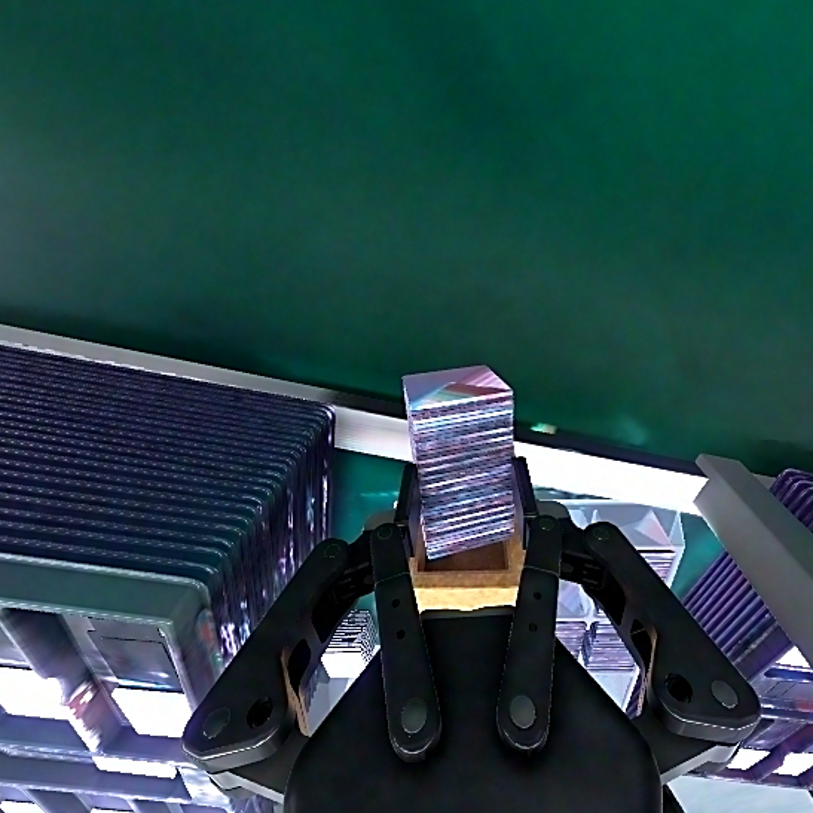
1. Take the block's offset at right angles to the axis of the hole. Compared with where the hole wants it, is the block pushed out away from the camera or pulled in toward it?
Pushed out
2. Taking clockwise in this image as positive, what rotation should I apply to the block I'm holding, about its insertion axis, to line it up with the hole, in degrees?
+15°
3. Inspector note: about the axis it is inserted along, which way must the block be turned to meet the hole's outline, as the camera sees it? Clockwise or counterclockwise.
clockwise
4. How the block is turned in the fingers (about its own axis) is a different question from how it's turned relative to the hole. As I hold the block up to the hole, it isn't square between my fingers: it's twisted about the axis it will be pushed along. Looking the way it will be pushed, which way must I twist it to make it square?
Clockwise
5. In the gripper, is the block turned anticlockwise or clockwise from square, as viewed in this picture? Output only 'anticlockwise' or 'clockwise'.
anticlockwise
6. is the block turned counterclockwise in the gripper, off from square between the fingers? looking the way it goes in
yes
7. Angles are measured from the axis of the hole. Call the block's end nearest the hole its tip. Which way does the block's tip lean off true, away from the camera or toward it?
Toward
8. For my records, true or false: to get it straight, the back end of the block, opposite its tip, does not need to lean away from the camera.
True
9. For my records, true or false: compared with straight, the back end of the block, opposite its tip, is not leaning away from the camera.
False
